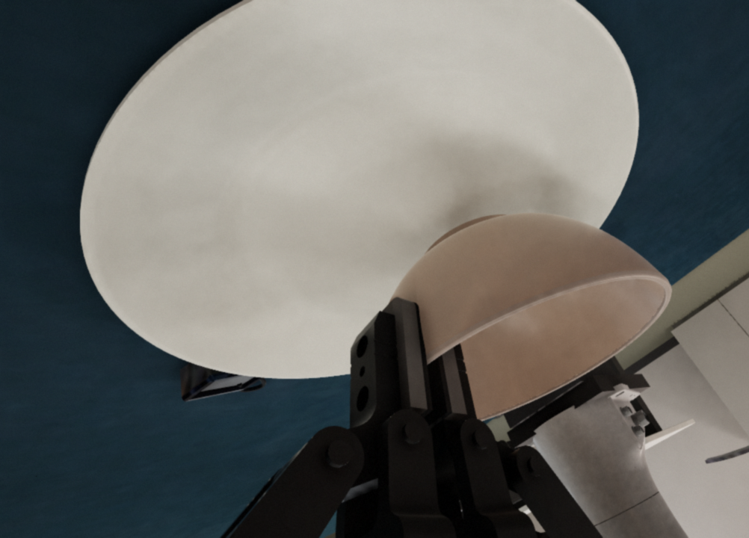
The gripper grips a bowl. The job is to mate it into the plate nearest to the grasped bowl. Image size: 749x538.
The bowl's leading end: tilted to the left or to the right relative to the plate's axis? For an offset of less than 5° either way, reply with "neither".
neither

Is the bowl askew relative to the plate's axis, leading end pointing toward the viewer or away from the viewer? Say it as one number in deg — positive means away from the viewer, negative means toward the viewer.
-1

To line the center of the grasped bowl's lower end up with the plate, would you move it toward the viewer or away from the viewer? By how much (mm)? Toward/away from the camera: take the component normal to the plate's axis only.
18.8 mm toward

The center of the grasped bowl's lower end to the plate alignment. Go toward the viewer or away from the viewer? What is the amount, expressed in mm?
18.8 mm toward
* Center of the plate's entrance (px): (416, 249)
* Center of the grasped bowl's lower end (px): (476, 256)
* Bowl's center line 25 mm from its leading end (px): (498, 301)
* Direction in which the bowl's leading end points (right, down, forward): [-0.38, -0.79, 0.49]
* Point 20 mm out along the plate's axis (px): (433, 287)
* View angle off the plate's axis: 54°
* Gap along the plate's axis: 3.9 mm
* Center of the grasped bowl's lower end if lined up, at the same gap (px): (419, 256)
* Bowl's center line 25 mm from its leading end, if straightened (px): (499, 300)
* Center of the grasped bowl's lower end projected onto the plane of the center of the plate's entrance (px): (472, 249)
